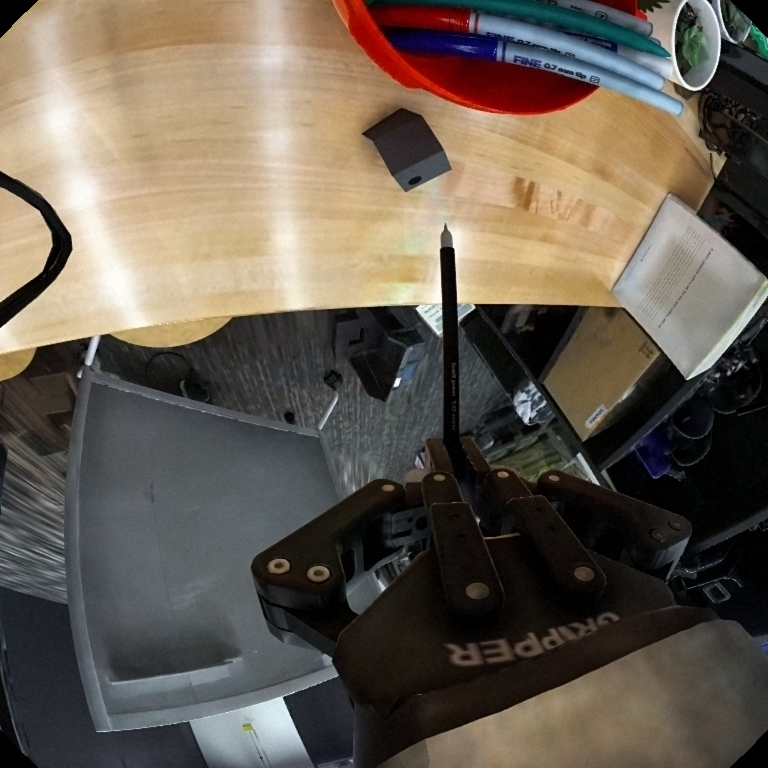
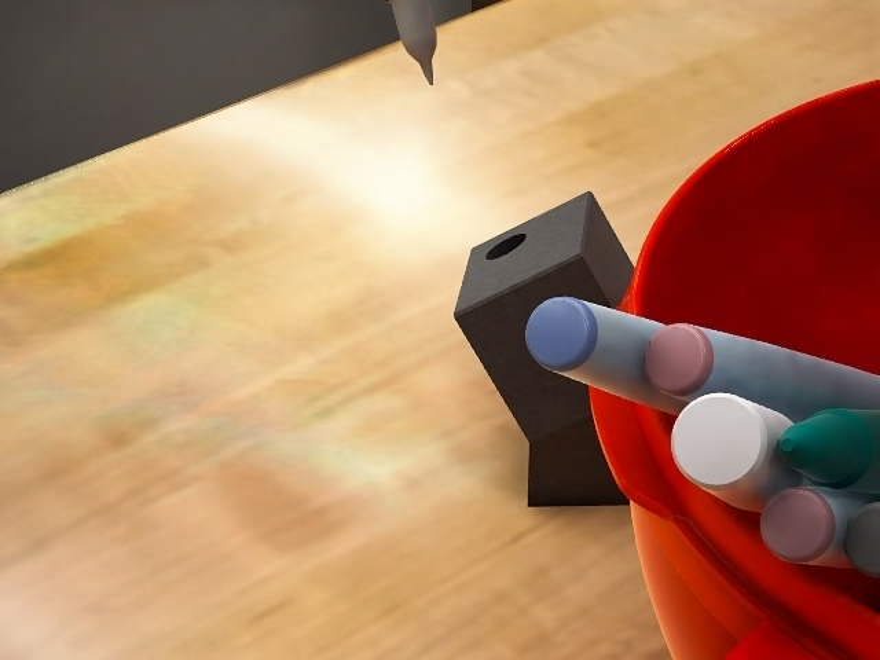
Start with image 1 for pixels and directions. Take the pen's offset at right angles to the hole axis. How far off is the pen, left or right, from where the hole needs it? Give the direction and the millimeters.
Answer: 3.5 mm right
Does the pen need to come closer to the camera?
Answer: No.
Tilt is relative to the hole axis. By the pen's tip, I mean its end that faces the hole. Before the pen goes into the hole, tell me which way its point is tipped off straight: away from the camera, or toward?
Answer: Away
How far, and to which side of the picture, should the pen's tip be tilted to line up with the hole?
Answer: 20° to the left
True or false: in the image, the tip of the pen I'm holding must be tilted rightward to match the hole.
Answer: False
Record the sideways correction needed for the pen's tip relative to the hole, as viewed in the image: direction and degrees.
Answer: Left, 20°
